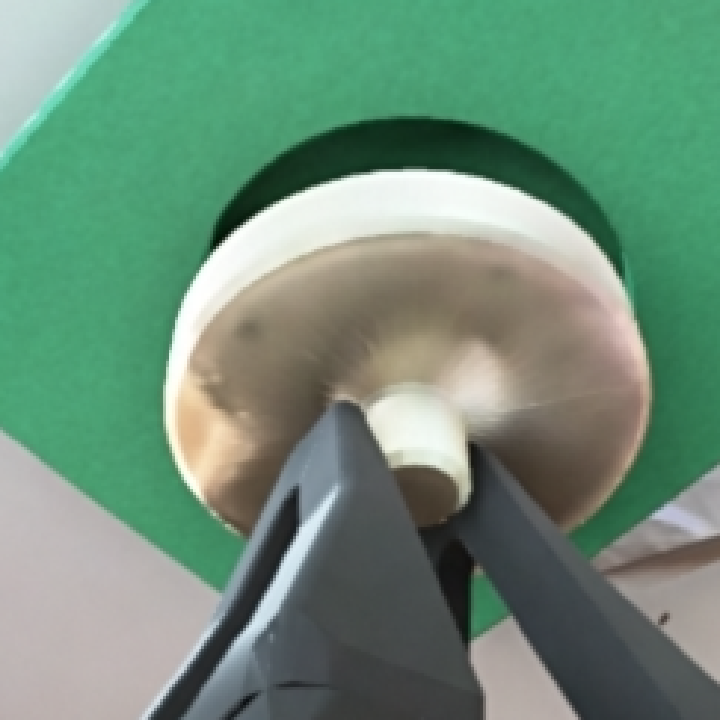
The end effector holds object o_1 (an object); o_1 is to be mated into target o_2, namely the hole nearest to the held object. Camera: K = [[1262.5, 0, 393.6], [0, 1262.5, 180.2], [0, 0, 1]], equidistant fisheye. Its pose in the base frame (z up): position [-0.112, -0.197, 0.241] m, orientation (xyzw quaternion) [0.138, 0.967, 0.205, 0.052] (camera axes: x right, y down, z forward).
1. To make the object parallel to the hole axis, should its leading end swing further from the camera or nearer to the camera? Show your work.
If it were straight, the object would be seen about 33° from end-on
It's seen about 39° from end-on
Its rear end leans 39 - 33 = 6° further from the camera, so its leading end points nearer to the camera
=> further
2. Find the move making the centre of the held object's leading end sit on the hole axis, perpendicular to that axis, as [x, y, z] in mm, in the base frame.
[-0.4, 1.0, 0.0]
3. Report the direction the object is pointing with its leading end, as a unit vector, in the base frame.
[0.04, -0.12, -0.99]
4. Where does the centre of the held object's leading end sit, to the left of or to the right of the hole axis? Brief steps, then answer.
Leading end at [406, 367], hole at [413, 322]
Gap along the axis ≈ 14.6 mm
Pushed straight in, it lands at [409, 318]
Its miss has a component of 4.7 px to the left
Scale that way ≈ 6.28 px/mm
Offset = 4.7 / 6.28 = 0.7 mm
=> left
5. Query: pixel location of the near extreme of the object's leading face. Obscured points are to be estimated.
[420, 166]
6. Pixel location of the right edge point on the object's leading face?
[632, 368]
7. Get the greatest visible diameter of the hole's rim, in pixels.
439 px
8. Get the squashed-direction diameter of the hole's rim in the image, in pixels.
376 px
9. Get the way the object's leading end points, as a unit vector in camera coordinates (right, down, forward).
[-0.03, -0.50, 0.86]
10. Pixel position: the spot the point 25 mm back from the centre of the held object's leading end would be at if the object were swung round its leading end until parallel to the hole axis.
[399, 469]
